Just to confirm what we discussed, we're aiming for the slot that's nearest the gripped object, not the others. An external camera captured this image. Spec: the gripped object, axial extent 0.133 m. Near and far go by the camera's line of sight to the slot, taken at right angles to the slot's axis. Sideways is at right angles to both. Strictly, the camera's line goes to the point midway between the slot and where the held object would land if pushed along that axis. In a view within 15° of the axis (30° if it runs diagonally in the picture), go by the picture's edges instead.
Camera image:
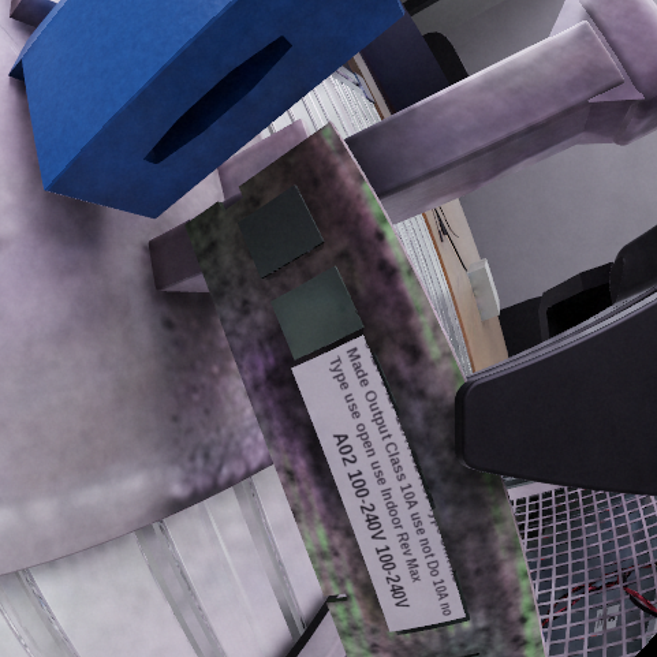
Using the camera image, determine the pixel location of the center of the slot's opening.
(215, 104)

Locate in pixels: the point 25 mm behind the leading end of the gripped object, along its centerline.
(318, 315)

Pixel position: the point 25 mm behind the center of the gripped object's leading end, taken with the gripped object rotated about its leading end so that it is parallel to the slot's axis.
(324, 311)

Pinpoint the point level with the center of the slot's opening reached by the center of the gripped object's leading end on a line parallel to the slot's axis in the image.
(215, 105)

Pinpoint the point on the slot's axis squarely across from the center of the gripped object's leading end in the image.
(255, 175)

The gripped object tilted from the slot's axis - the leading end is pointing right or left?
right

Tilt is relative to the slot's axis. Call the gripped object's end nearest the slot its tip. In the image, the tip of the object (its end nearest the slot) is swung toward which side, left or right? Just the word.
right

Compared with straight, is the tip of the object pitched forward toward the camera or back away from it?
The tip is pitched forward toward the camera.
